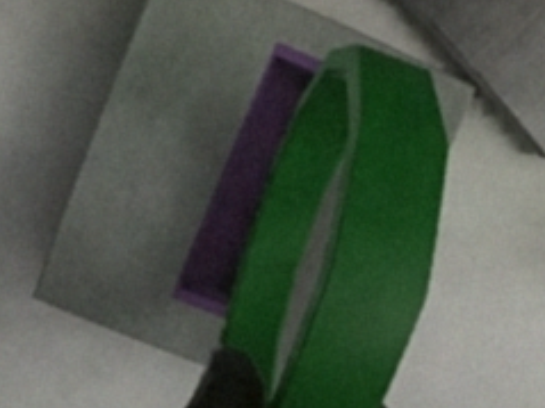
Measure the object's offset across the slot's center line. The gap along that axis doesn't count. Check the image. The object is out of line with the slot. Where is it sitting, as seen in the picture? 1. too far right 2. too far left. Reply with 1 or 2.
1
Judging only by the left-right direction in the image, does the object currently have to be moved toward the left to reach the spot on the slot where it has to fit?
Yes
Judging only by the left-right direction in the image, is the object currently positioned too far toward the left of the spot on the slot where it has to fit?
No
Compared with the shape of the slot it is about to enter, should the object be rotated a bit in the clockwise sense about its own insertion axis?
Yes
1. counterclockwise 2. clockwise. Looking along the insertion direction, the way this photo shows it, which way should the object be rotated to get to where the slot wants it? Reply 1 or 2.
2
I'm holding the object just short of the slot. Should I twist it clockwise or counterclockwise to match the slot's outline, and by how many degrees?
Clockwise, 4.9 degrees.
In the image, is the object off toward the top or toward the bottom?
Bottom
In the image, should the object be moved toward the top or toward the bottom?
Top
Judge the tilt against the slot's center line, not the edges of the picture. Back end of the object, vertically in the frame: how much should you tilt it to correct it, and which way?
2.8°, up
